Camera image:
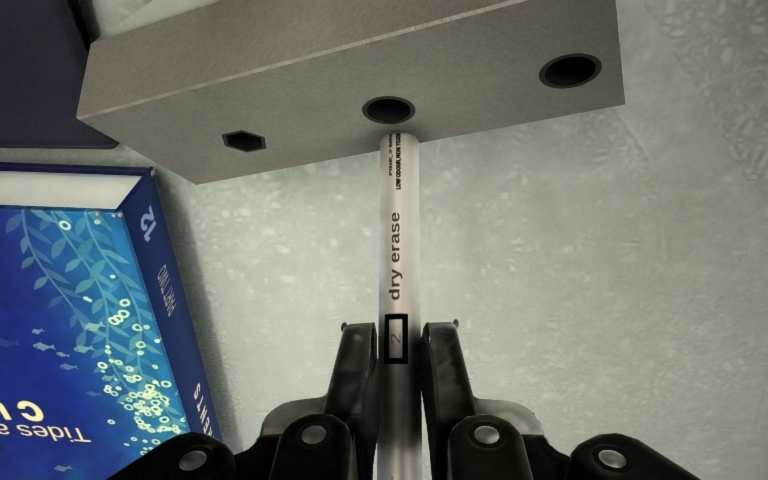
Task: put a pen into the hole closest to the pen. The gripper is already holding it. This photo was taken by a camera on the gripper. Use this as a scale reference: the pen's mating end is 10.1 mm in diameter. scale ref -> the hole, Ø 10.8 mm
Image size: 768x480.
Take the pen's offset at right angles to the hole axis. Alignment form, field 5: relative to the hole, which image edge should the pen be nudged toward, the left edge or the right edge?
Left edge
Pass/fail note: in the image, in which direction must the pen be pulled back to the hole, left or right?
Left
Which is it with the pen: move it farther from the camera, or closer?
Move it closer to the camera, 12 mm.
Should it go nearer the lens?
Yes
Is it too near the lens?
No
